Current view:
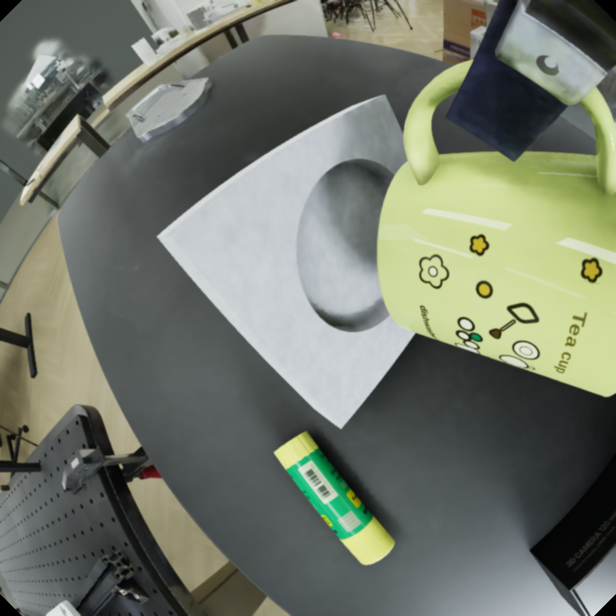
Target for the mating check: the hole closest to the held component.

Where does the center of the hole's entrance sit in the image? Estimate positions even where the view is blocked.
(369, 246)

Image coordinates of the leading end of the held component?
(427, 244)

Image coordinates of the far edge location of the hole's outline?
(417, 250)

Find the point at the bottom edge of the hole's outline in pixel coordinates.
(362, 331)

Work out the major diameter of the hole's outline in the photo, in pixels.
173 px

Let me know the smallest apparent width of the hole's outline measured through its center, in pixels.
121 px

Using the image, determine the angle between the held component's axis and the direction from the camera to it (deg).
63°

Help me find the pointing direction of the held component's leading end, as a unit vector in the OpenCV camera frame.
[-0.64, -0.22, 0.74]

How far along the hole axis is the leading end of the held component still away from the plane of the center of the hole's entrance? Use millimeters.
24 mm

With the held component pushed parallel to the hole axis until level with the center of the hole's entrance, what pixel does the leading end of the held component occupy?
(388, 240)

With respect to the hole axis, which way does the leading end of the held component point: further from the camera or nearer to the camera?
Nearer

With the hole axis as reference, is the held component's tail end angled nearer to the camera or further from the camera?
Further

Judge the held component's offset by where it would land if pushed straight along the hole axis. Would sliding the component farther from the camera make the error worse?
Yes

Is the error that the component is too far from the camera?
Yes
